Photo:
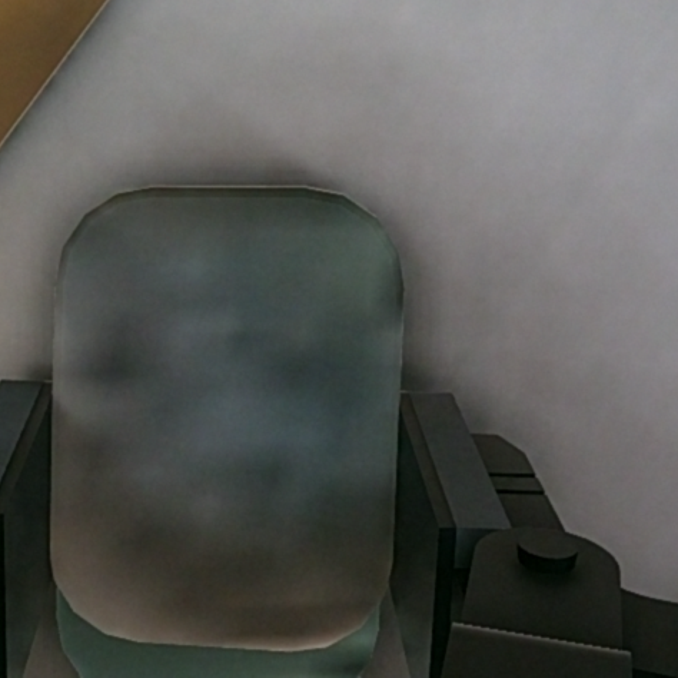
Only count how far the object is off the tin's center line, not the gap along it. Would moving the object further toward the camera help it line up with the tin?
No
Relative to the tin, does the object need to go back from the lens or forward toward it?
Back from the lens, 12.8 mm.
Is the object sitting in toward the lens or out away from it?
in
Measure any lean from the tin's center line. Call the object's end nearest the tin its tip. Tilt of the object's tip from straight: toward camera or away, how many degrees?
Away, 3°
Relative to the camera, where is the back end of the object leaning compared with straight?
Toward the camera
